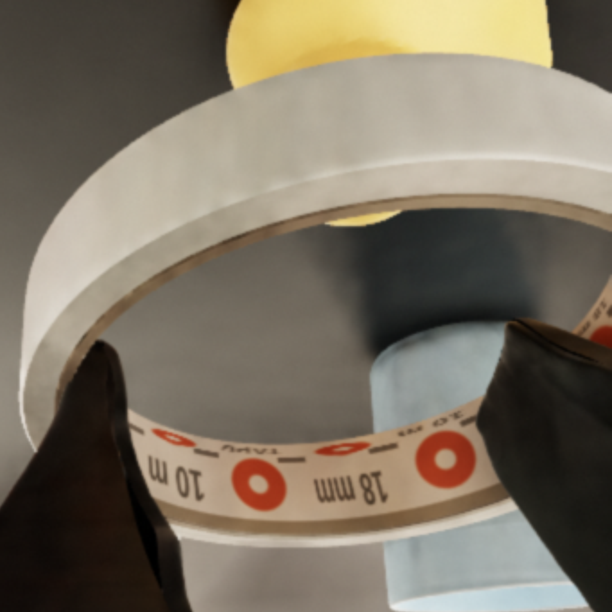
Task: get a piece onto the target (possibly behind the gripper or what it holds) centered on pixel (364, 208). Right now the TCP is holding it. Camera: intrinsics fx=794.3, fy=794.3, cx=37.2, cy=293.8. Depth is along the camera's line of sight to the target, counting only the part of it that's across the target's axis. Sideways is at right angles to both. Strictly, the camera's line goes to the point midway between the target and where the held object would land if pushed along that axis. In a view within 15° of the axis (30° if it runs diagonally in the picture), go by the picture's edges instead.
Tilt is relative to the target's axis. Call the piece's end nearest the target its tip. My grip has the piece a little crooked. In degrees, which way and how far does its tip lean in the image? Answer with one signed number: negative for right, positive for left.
3°
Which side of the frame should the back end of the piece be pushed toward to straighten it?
Left
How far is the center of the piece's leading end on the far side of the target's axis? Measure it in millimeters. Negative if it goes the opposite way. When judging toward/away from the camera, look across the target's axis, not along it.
2.0
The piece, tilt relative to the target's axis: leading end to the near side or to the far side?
far side
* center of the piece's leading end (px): (323, 311)
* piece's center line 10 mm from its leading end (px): (337, 366)
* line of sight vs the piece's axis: 53 deg
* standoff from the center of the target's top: 14.6 mm
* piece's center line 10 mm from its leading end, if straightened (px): (335, 374)
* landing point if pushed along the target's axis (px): (306, 228)
